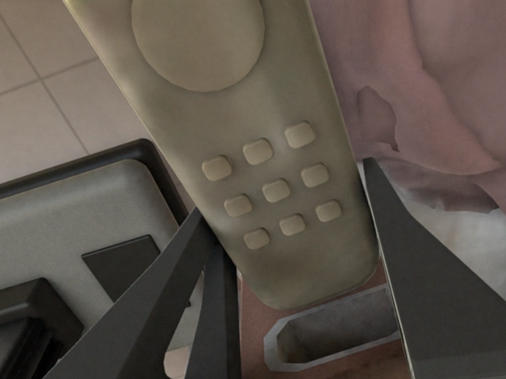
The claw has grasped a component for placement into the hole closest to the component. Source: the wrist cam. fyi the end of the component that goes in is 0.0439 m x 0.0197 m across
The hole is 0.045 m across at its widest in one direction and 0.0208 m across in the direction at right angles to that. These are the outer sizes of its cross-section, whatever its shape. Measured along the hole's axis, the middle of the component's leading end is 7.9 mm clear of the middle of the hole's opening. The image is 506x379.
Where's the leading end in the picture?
[326, 288]
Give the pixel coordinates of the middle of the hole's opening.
[341, 325]
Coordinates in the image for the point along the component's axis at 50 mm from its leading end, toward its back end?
[270, 167]
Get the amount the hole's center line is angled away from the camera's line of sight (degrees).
45°
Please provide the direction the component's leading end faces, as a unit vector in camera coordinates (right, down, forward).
[0.33, 0.71, 0.62]
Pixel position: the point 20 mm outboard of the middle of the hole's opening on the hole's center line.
[321, 282]
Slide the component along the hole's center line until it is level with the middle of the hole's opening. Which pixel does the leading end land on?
[333, 304]
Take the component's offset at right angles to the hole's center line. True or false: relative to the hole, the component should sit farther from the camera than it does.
False
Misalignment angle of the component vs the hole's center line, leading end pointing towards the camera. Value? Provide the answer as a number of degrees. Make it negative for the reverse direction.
-5
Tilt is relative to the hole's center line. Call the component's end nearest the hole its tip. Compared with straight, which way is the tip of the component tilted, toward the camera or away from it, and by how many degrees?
Away from the camera, 5°
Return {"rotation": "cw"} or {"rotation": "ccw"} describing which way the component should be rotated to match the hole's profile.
{"rotation": "cw"}
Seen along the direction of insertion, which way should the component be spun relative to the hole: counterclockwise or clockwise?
It should be spun clockwise.
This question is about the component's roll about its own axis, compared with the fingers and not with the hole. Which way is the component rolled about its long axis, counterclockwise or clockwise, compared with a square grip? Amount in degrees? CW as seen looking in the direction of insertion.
counterclockwise, 11°
